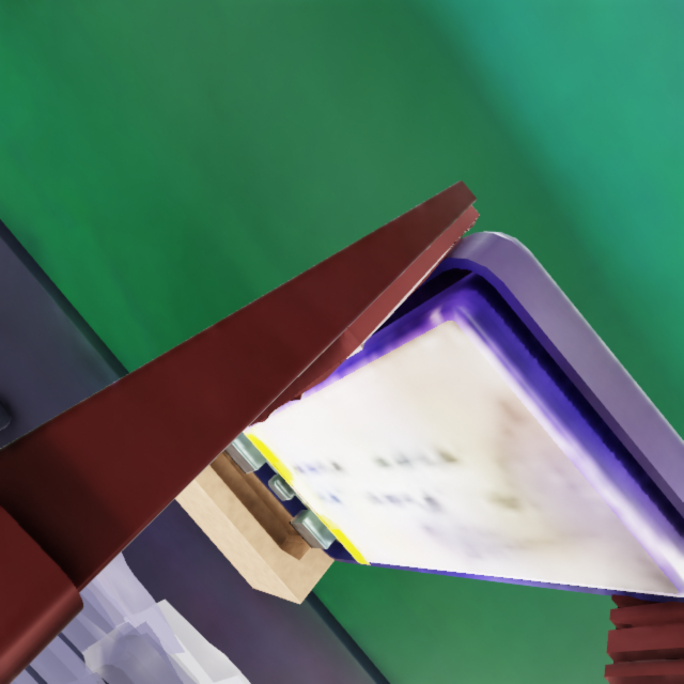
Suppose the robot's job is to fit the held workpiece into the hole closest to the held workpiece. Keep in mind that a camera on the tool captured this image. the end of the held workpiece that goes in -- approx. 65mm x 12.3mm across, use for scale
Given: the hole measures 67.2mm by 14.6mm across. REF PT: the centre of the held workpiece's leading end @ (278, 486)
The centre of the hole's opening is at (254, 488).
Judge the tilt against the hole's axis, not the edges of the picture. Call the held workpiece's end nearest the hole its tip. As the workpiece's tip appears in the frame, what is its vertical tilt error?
Tip tilted down

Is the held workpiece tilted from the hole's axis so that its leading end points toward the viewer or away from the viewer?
Away

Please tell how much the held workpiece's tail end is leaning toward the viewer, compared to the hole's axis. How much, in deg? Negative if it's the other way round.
4

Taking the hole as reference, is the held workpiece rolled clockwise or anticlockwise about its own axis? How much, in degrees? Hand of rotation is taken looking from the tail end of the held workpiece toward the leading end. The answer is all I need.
0 degrees
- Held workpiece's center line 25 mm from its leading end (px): (305, 481)
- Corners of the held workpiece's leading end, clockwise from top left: (211, 436), (235, 414), (341, 534), (321, 559)
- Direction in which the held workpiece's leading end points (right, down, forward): [-0.44, 0.30, 0.84]
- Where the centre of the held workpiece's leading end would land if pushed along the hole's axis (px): (253, 488)
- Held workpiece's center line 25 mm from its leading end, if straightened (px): (310, 483)
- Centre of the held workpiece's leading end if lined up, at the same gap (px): (279, 486)
